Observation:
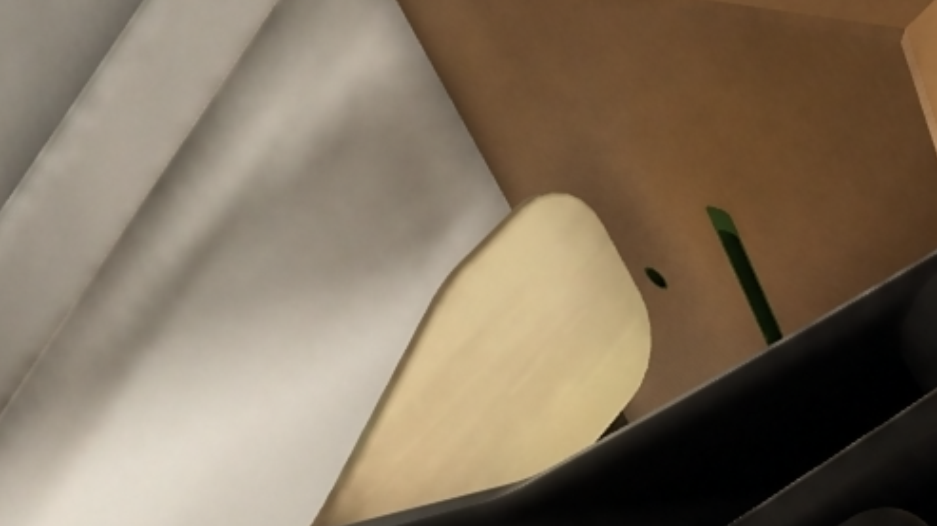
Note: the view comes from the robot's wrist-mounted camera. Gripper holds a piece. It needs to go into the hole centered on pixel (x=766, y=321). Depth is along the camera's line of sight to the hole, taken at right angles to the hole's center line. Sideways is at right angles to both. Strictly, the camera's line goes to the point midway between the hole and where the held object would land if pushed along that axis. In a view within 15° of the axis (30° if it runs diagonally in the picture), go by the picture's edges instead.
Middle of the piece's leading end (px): (617, 258)
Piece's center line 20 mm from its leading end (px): (520, 364)
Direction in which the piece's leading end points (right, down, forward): [0.64, -0.58, 0.51]
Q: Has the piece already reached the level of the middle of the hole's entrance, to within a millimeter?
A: No
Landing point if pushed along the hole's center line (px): (651, 225)
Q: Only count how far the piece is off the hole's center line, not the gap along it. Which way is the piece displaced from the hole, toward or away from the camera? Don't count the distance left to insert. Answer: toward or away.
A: away
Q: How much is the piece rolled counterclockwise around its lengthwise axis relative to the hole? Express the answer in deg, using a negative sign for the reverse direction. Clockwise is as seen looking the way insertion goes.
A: 11
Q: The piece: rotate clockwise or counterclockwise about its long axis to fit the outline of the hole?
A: Clockwise
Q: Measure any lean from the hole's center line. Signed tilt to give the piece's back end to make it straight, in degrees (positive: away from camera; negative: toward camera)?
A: +14°
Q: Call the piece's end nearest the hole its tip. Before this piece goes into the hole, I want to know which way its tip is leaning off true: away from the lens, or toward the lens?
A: Away from the lens
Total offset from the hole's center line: 17.6 mm
